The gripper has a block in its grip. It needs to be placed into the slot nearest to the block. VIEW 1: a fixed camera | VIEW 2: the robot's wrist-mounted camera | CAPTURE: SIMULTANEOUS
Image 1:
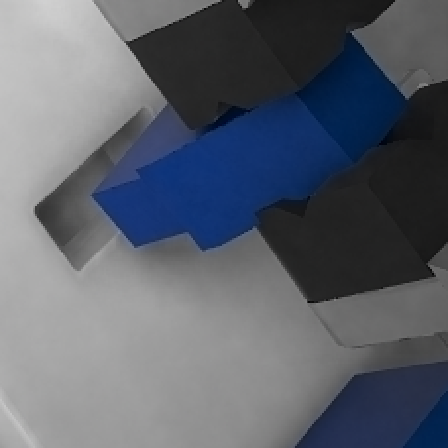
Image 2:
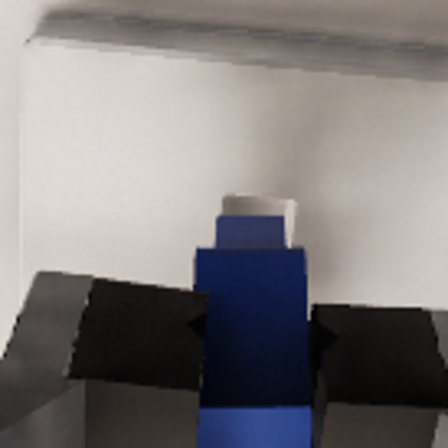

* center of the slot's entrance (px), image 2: [251, 279]
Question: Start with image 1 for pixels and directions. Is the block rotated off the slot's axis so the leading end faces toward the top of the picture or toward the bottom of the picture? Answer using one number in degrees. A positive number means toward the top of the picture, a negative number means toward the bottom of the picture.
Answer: 0
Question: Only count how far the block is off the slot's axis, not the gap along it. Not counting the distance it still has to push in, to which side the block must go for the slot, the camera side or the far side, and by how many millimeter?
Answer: To the camera side, 1.4 mm.
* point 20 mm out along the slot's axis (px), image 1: [247, 141]
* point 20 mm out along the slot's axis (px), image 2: [253, 385]
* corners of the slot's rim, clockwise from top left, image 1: [33, 209], [146, 104], [189, 163], [78, 273]
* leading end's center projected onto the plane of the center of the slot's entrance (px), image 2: [251, 266]
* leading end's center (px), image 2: [251, 295]
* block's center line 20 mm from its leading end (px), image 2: [252, 412]
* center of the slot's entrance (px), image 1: [113, 186]
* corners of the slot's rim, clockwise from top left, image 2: [222, 194], [296, 200], [278, 357], [210, 353]
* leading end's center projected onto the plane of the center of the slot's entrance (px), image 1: [121, 176]
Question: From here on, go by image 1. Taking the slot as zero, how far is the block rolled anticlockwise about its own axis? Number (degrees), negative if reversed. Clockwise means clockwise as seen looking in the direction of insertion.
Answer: 5
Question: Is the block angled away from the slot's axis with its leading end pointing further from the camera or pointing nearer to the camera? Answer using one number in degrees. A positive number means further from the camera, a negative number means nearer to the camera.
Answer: 0
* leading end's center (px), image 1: [161, 162]
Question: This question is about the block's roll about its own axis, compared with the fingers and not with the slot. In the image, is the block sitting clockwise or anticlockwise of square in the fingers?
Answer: anticlockwise
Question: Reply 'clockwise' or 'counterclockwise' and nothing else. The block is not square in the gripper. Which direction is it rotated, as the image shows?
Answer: counterclockwise
